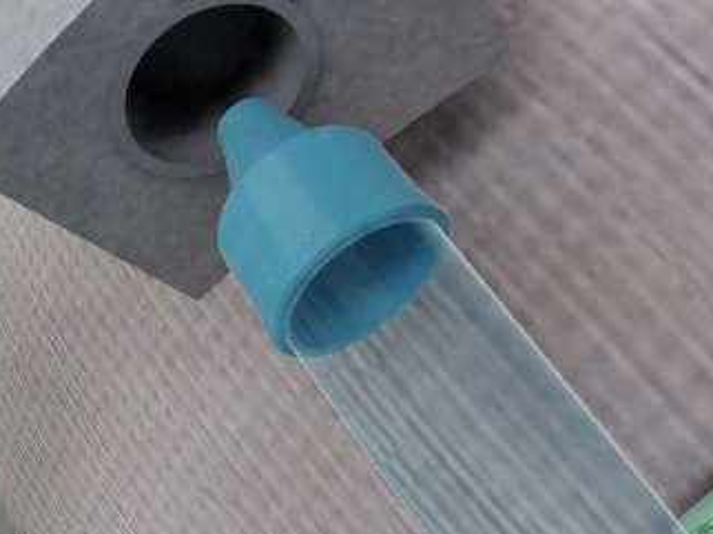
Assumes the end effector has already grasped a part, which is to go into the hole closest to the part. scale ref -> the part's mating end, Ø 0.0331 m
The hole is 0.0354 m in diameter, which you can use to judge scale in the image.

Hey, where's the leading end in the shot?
[242, 119]
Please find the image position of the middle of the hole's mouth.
[216, 88]
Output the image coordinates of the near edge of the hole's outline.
[182, 18]
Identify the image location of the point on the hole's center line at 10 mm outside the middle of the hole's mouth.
[229, 114]
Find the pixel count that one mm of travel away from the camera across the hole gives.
4.1
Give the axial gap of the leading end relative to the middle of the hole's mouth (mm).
3.5 mm
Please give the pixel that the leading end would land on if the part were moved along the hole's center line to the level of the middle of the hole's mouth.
[237, 110]
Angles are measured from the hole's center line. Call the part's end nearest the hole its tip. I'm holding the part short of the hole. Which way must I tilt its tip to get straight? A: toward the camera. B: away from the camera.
B
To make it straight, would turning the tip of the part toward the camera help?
No
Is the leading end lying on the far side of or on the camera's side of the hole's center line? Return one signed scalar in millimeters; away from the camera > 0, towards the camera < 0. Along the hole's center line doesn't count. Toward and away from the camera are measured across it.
+7.5
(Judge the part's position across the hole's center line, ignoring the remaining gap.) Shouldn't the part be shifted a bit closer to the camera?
Yes
